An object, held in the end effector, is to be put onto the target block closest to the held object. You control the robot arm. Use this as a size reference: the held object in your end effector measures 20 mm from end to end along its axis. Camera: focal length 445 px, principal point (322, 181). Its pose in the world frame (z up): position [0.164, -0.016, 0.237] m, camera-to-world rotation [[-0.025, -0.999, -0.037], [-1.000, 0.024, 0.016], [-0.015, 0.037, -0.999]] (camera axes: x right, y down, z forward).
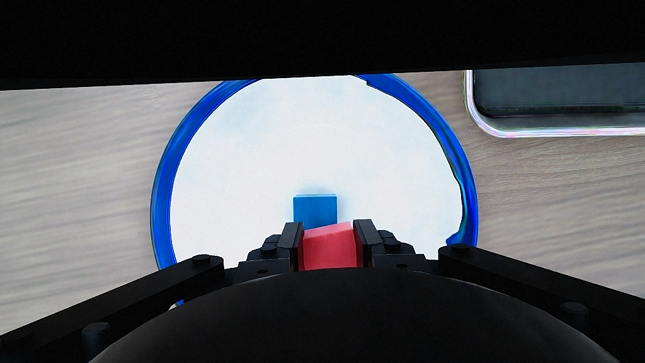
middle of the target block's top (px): (315, 218)
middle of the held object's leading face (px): (330, 249)
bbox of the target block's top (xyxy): [292, 196, 338, 241]
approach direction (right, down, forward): [0.01, -0.04, 1.00]
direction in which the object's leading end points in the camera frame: [0.01, -0.06, 1.00]
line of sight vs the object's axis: 11.8 degrees
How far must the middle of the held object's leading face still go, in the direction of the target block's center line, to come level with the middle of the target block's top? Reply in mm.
Hard to tell from nearly end-on: roughly 4 to 25 mm. A side view would settle it.
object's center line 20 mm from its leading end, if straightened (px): (330, 259)
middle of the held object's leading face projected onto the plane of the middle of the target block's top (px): (330, 240)
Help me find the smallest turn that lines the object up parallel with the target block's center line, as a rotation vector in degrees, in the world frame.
[0, 1, 0]
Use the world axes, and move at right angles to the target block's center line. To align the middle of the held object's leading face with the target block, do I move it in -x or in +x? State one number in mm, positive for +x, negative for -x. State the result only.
10
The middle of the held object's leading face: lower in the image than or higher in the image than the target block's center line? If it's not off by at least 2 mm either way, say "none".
lower
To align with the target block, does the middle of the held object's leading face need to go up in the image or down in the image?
up
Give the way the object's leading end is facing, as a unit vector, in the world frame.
[0.02, 0.00, -1.00]
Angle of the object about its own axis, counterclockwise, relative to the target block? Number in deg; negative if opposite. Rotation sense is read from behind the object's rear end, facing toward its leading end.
10.4
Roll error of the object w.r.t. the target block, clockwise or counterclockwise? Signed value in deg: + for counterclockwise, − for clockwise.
10.4
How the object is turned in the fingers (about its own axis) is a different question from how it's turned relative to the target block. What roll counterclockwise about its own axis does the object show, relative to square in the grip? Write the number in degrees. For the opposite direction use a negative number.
9.3
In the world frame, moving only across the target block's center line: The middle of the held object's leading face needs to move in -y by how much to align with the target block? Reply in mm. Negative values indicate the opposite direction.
-7
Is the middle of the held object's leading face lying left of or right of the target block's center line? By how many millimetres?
right, 7 mm
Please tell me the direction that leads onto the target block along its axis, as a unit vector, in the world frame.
[0.00, 0.00, -1.00]
